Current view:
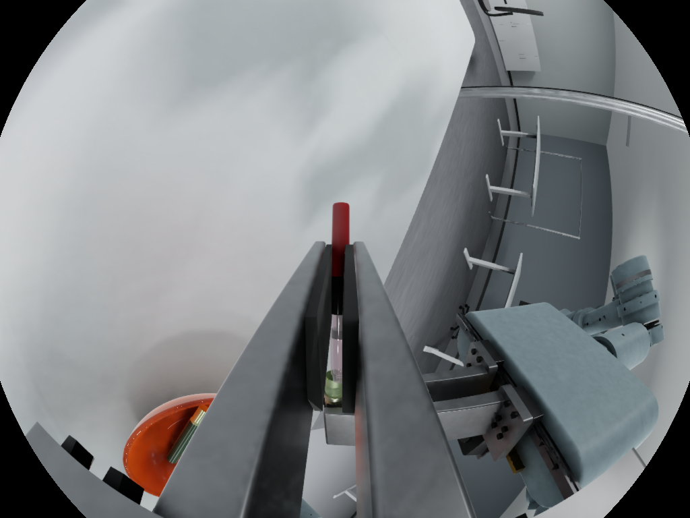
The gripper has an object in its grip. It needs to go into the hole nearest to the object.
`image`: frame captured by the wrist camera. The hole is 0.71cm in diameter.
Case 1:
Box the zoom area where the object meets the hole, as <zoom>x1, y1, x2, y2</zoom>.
<zoom>260, 300, 390, 430</zoom>
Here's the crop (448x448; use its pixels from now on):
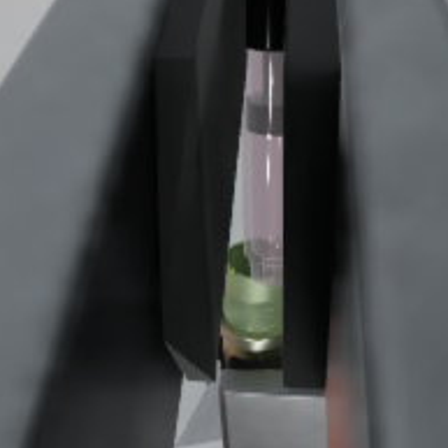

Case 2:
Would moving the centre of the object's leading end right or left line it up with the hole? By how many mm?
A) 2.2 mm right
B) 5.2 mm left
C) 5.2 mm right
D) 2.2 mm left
D

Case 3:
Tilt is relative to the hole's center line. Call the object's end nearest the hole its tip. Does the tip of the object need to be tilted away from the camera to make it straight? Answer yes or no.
yes

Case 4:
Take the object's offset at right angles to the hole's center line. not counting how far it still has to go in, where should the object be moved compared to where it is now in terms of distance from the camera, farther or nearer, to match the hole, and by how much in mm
farther, 6.8 mm

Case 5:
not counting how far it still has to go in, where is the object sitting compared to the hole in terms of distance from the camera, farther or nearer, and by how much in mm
nearer, 6.8 mm
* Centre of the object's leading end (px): (273, 276)
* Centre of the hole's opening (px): (256, 257)
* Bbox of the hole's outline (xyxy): [228, 239, 284, 277]
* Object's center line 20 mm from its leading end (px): (274, 124)
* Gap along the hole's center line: 3.5 mm
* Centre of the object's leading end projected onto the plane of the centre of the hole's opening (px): (273, 295)
